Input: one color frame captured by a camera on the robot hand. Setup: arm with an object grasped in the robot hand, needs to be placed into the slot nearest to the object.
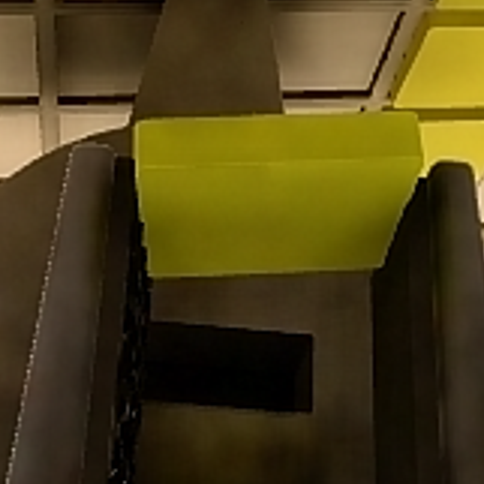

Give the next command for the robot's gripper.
Tilt the object's rear end 5° right and 3° to the far side, pivoting on its leading end. Turn it 6° clockwise, as seen from its rear end. Shift the object 4.0 mm left and 3.9 mm to the near side. Then guide it straight in.

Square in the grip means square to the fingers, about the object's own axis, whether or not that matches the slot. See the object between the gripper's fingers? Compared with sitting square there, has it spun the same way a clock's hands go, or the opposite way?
It has spun the opposite way to a clock's hands, by 6°.

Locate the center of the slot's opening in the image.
[193, 363]

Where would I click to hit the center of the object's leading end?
[264, 252]

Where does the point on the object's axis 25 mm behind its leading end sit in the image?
[280, 138]

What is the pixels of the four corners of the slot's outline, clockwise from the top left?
[75, 313], [314, 334], [312, 413], [64, 393]

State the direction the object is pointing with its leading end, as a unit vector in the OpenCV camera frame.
[-0.05, 0.47, 0.88]

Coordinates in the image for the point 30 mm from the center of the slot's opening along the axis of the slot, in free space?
[220, 264]

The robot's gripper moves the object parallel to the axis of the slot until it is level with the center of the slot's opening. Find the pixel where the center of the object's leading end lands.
[232, 345]

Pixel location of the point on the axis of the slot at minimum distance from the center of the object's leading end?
[217, 272]
